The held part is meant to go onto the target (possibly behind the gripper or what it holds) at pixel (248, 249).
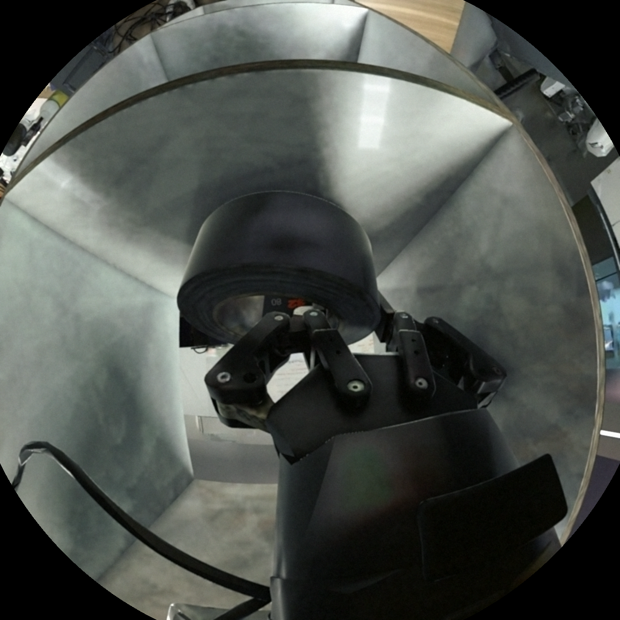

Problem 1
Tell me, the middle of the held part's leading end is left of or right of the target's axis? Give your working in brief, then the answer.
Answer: Leading end at (283, 262), target at (248, 249)
Gap along the axis ≈ 22.7 mm
Pushed straight on, it lands at (282, 235)
Its miss has a component of 33.9 px right
Scale that way ≈ 1.23 px/mm
Offset = 33.9 / 1.23 = 27.6 mm
Final answer: right

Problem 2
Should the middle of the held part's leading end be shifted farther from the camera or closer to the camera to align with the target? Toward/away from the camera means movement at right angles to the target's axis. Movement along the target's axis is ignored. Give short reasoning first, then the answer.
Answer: Leading end at (283, 262), target at (248, 249)
Gap along the axis ≈ 22.7 mm
Pushed straight on, it lands at (282, 235)
Its miss has a component of 13.8 px closer to the camera
Scale that way ≈ 0.56 px/mm
Offset = 13.8 / 0.56 = 24.6 mm
Final answer: farther

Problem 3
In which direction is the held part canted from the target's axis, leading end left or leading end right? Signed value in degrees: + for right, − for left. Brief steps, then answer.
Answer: Leading end at (283, 262)
30 mm back along its center line: (279, 298)
If it were straight, that would be at (284, 302)
The difference has a component of 6.0 px left
At about 1.46 px/mm, that's 6.0 / 1.46 = 4.1 mm
Its rear end leans asin(4.1 / 30) = 8° that way, so its leading end points right
Final answer: 8

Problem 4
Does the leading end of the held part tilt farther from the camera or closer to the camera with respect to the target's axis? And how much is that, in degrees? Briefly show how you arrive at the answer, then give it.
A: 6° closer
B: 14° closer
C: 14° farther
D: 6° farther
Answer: If it were straight, the held part would be seen about 67° from end-on
It's seen about 53° from end-on
Its rear end leans 67 - 53 = 14° closer to the camera, so its leading end points farther from the camera
Final answer: C

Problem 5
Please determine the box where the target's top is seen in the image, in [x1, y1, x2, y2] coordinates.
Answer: [3, 122, 515, 300]
